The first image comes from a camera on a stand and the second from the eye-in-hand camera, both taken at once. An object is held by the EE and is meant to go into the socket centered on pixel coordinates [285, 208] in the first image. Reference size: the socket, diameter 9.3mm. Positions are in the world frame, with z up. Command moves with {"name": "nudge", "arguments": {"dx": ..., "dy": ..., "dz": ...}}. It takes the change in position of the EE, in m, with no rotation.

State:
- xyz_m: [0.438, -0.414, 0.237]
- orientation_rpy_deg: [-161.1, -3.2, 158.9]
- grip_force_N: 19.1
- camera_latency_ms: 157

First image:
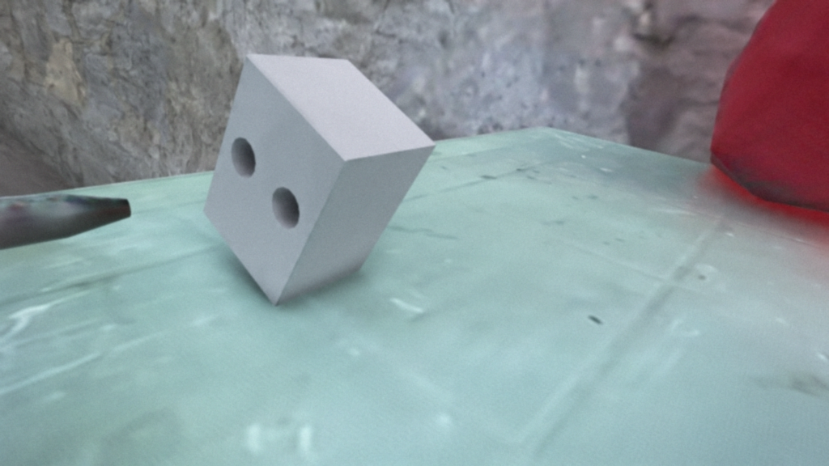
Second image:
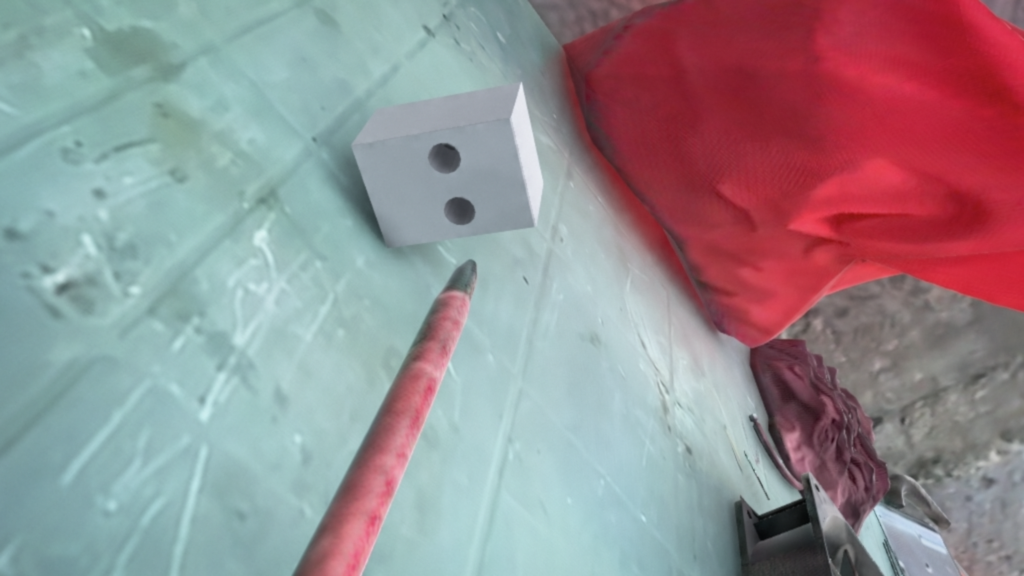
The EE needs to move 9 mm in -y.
{"name": "nudge", "arguments": {"dx": 0.000, "dy": -0.009, "dz": 0.000}}

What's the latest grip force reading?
19.1 N
